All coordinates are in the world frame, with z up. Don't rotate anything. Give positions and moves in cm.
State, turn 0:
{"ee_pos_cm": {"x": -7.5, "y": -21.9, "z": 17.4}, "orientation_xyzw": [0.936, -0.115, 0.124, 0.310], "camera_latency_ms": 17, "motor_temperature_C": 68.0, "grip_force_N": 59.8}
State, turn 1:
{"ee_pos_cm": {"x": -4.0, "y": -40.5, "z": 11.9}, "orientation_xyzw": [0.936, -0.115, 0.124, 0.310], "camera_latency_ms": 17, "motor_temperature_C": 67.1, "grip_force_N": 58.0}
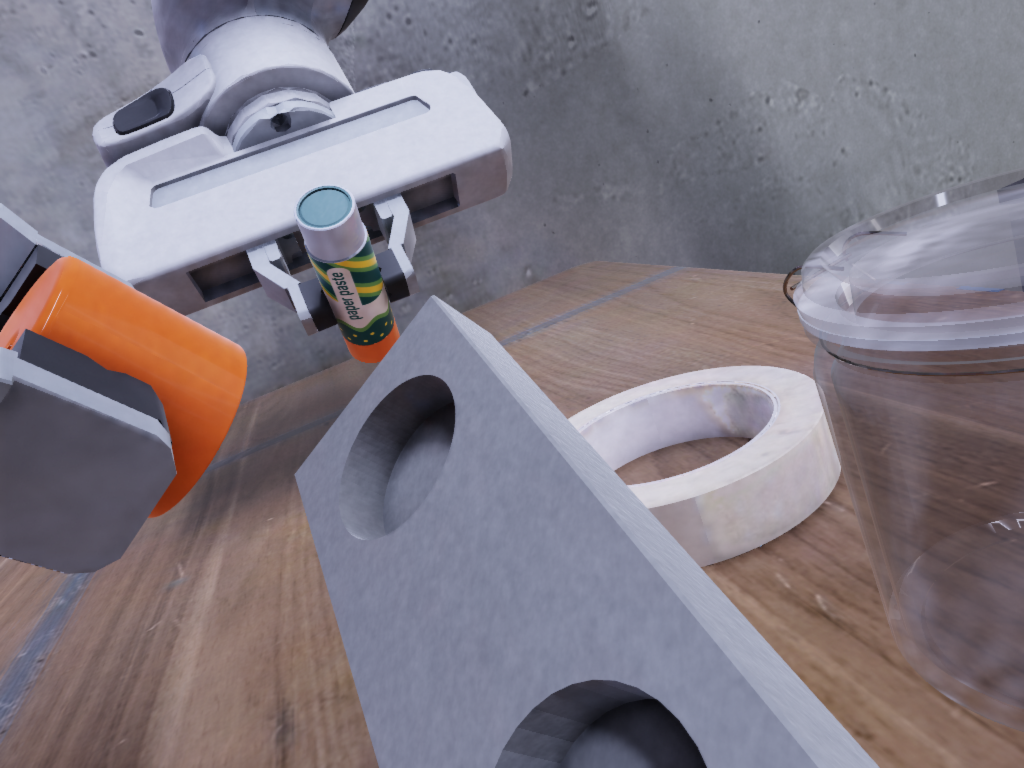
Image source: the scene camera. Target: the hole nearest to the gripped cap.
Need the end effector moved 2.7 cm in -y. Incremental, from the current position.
{"x": 0.0, "y": -2.7, "z": 0.0}
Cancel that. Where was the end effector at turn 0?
{"x": -7.5, "y": -21.9, "z": 17.4}
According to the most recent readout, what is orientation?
[0.936, -0.115, 0.124, 0.310]
